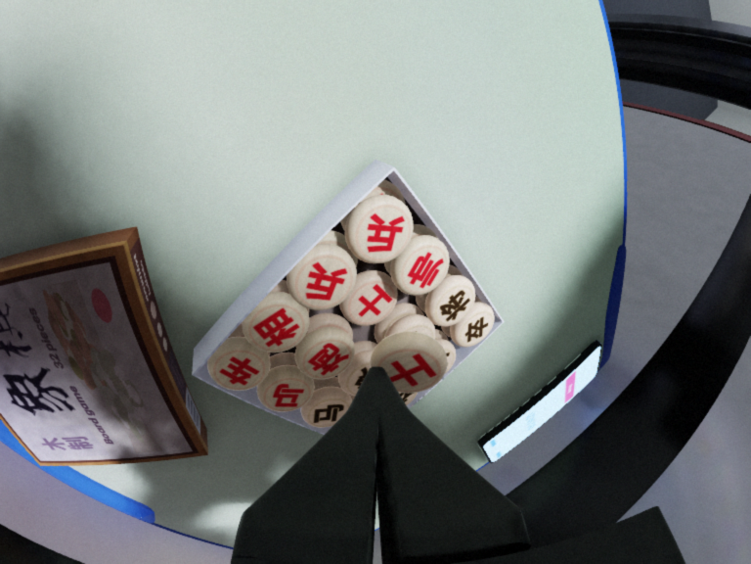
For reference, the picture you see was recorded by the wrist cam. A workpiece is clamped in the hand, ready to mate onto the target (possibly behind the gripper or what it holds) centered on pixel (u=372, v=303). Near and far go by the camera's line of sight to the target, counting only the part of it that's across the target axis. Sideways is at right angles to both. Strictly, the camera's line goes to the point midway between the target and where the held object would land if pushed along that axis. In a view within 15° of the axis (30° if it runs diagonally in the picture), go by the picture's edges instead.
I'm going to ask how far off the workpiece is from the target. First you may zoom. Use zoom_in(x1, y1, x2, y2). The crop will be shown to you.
zoom_in(320, 240, 480, 400)
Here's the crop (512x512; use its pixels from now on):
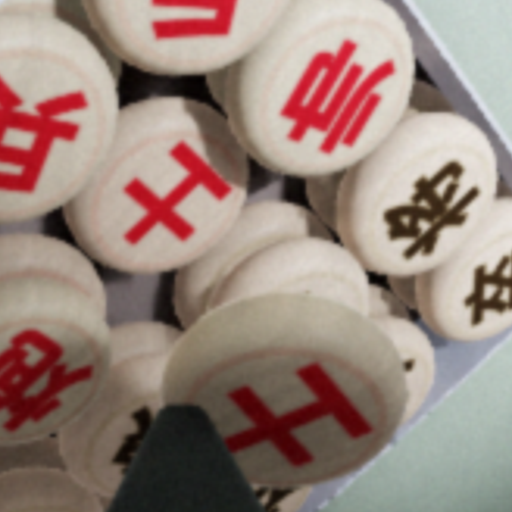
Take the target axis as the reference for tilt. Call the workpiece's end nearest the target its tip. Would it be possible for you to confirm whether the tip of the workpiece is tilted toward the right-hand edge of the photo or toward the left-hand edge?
It is tilted toward the right-hand edge.
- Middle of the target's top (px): (167, 202)
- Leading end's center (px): (283, 369)
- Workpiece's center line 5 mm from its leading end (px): (283, 401)
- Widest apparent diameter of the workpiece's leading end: 226 px
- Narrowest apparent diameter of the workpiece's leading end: 159 px
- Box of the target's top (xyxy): [80, 121, 251, 277]
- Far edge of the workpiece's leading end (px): (323, 437)
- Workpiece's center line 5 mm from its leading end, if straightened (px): (304, 397)
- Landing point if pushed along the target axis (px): (167, 204)
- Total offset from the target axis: 0.0 cm
